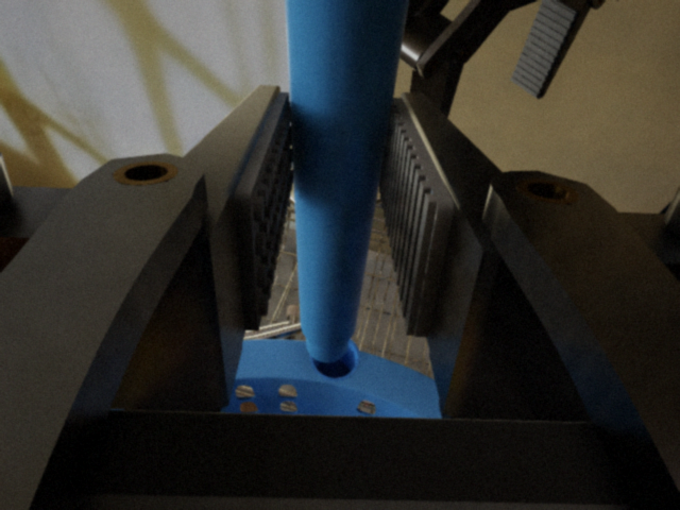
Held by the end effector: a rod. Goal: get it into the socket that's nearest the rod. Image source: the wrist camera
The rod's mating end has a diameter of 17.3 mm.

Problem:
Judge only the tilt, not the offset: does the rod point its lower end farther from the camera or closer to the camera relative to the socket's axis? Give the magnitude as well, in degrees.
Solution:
0.9 deg closer
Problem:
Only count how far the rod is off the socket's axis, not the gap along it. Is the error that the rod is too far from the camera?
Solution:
No
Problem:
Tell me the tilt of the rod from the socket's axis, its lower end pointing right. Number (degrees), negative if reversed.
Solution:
0.5
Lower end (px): [327, 343]
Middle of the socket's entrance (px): [335, 356]
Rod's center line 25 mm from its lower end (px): [328, 314]
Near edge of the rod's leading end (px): [325, 363]
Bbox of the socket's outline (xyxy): [313, 336, 356, 377]
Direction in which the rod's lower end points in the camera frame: [-0.05, 0.60, 0.80]
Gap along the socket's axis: 16 mm
